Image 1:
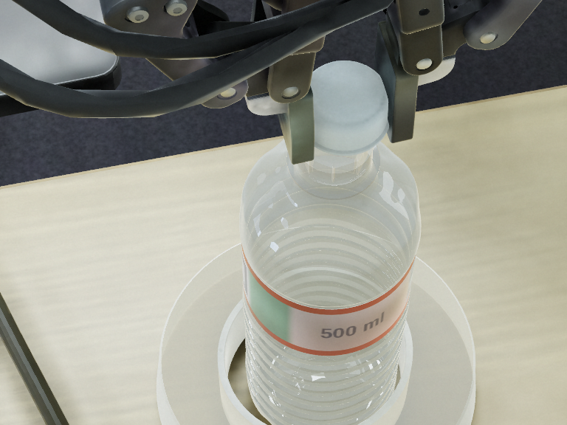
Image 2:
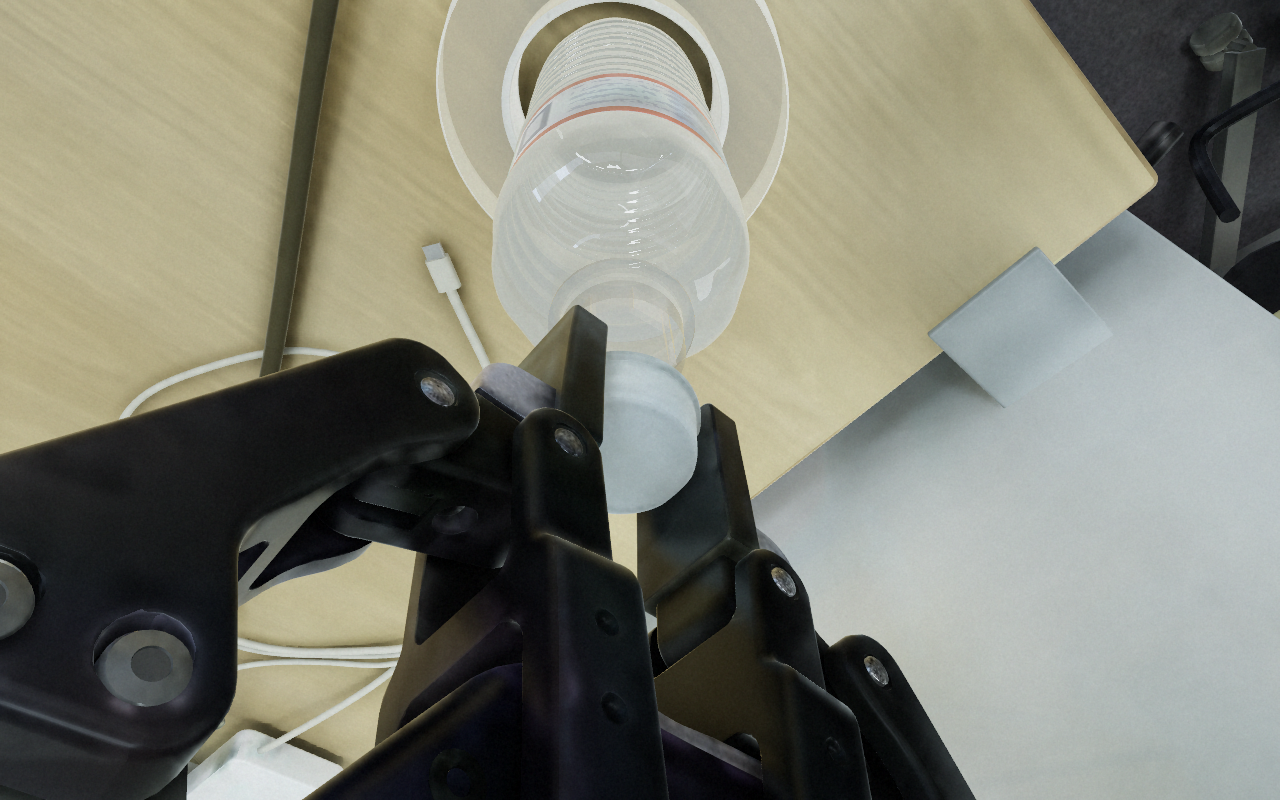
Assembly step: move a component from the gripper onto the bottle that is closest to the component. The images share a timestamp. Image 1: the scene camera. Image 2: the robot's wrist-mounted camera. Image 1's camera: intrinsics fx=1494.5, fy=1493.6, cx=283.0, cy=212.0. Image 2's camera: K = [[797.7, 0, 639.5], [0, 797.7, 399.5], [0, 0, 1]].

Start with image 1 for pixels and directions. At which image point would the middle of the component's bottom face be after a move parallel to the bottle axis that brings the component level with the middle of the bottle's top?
(342, 145)

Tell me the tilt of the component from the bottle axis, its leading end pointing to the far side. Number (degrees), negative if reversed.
2

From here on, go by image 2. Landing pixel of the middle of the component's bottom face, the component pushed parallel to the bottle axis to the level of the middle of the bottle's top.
(620, 369)

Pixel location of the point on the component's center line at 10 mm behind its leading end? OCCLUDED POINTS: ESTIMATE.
(619, 452)

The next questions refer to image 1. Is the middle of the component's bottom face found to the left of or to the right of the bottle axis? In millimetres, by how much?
2.5 mm right

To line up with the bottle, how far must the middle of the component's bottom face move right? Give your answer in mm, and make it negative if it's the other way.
-2.5

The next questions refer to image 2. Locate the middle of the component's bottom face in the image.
(621, 417)

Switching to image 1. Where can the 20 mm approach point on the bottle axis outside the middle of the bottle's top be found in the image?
(336, 103)

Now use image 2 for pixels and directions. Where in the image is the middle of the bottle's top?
(622, 355)

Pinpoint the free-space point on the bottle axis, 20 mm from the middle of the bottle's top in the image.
(622, 415)

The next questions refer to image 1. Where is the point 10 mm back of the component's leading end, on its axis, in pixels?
(344, 98)

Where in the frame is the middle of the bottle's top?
(334, 139)

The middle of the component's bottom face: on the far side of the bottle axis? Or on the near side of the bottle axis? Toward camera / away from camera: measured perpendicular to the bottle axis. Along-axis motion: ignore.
Near side

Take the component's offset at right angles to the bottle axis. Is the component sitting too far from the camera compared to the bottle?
No

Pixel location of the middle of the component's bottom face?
(343, 116)

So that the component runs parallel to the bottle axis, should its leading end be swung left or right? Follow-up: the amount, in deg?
0 degrees

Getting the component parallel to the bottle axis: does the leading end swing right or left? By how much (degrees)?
0 degrees

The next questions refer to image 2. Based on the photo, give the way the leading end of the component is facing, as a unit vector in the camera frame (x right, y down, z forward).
[0.01, -0.58, 0.82]

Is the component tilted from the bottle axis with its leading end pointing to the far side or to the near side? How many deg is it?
1 degree to the near side
